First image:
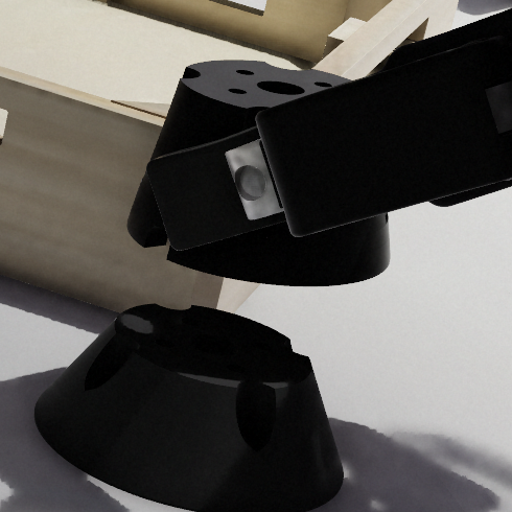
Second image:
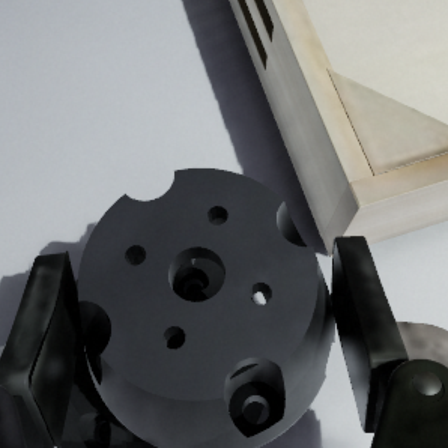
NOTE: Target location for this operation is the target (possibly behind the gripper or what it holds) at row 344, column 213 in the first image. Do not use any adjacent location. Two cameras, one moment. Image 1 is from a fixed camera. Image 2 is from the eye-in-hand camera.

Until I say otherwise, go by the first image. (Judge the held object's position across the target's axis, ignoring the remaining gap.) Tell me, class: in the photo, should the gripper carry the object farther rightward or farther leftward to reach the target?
It should carry it farther leftward.

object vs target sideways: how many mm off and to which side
4.4 mm, right

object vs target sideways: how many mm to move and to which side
4.4 mm, left

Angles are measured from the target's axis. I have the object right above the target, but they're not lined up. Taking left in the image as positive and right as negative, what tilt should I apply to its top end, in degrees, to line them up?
-5°

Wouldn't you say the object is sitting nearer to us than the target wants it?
No

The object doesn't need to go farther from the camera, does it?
No, it doesn't.
